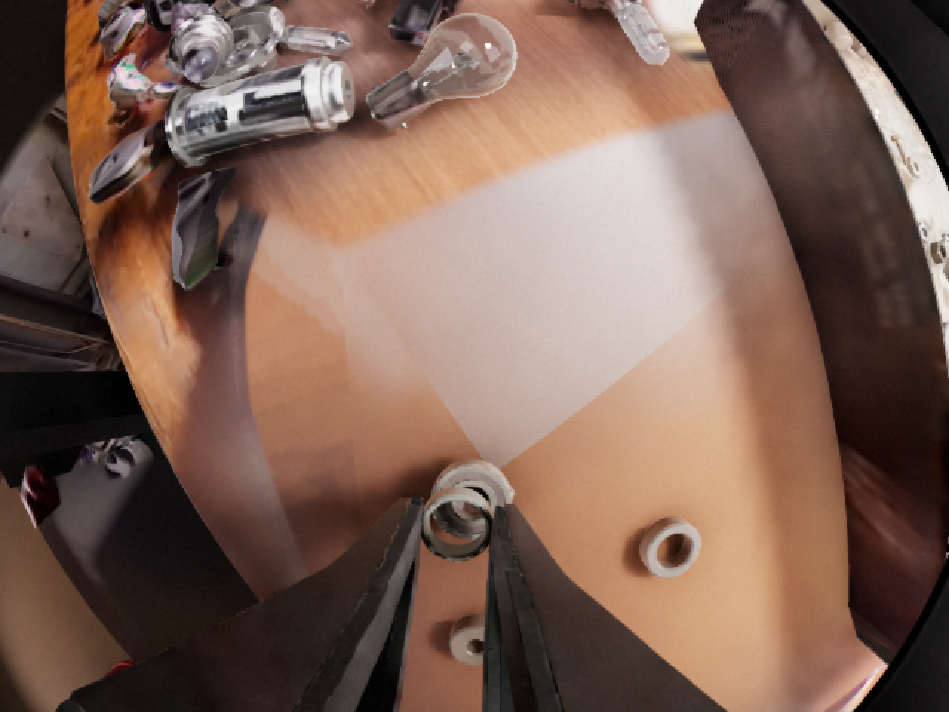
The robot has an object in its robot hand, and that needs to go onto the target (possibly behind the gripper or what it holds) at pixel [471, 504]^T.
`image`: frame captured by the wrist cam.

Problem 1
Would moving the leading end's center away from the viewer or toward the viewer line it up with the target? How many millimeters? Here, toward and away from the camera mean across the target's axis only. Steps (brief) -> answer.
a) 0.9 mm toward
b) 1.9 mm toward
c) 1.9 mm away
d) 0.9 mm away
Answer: Leading end at (457, 519), target at (471, 504)
Gap along the axis ≈ 7.0 mm
Pushed straight on, it lands at (458, 509)
Its miss has a component of 6.7 px away from the viewer
Scale that way ≈ 3.5 px/mm
Offset = 6.7 / 3.5 = 1.9 mm
Answer: b

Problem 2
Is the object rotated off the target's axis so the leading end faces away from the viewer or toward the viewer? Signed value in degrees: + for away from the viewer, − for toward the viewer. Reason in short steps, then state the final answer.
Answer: Leading end at (457, 519)
10 mm back along its center line: (455, 535)
If it were straight, that would be at (455, 534)
The difference has a component of 0.2 px away from the viewer
At about 3.94 px/mm, that's 0.2 / 3.94 = 0.1 mm
Its back end leans asin(0.1 / 10) = 1° that way, so its leading end points toward the viewer
Answer: -1
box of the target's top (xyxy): [430, 465, 511, 540]
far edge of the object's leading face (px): (454, 550)
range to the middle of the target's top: 11.2 cm
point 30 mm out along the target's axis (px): (468, 553)
